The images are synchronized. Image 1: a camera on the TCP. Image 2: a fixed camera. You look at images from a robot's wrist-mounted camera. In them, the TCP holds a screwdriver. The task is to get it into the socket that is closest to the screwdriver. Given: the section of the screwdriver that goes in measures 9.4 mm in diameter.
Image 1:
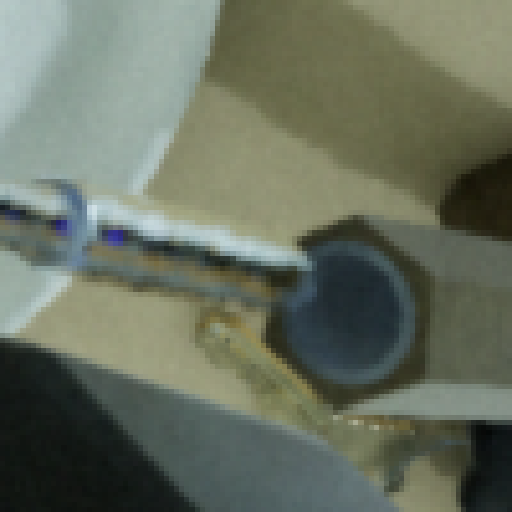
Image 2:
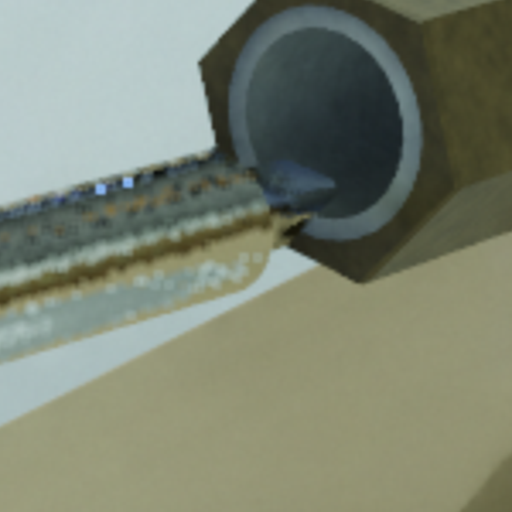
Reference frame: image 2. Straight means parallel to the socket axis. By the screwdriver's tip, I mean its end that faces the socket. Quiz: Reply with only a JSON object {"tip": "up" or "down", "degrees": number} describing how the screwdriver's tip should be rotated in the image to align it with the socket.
{"tip": "up", "degrees": 2}

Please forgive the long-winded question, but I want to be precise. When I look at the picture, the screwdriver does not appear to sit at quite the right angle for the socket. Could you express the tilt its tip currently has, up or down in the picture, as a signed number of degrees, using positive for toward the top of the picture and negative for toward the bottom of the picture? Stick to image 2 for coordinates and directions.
-2°

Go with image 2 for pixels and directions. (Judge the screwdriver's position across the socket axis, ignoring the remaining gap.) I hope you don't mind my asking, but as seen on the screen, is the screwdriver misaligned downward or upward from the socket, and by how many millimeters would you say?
Downward, 4.4 mm

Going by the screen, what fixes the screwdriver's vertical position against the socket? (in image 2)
Bring it higher

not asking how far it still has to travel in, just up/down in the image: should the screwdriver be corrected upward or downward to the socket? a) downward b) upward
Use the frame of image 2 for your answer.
b

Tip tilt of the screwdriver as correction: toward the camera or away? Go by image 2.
As correction, the tip should be tilted 3° away from the camera.
